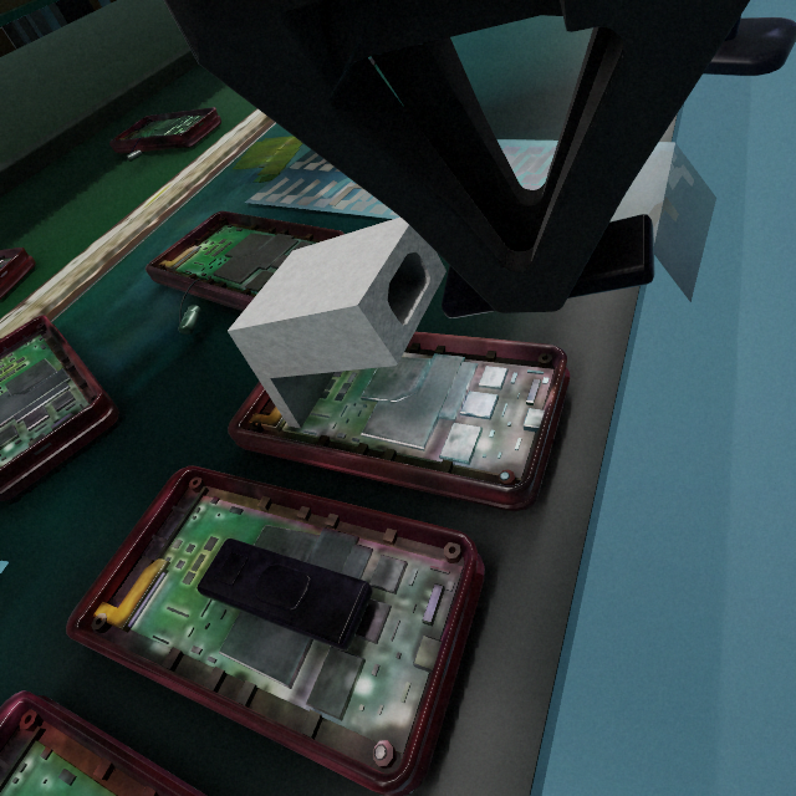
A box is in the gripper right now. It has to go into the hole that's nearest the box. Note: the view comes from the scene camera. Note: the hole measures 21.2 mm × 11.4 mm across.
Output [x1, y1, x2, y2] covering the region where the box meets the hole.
[300, 80, 750, 530]
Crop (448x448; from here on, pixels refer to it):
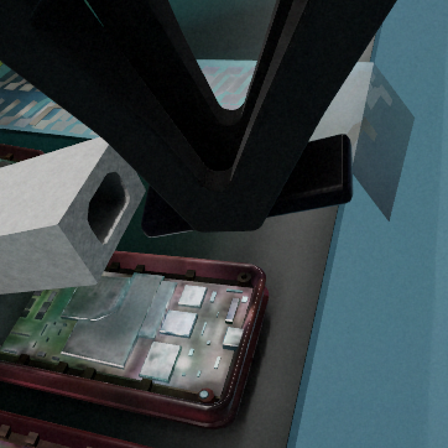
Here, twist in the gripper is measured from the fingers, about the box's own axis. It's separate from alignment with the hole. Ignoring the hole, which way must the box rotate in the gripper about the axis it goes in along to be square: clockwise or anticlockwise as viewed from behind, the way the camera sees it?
clockwise
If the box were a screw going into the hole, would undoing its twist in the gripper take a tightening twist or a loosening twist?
It would take a tightening twist of 6 degrees.
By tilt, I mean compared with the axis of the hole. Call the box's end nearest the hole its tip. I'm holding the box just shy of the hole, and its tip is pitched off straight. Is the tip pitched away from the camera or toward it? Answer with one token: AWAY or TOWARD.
TOWARD
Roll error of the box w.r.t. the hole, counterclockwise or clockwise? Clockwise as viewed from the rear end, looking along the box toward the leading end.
counterclockwise
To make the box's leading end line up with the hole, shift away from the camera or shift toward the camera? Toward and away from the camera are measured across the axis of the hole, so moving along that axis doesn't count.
away
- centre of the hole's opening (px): (108, 205)
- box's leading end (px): (147, 209)
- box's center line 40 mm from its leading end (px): (320, 173)
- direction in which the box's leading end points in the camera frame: [-0.85, 0.08, 0.52]
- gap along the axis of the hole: 12 mm
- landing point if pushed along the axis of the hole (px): (108, 216)
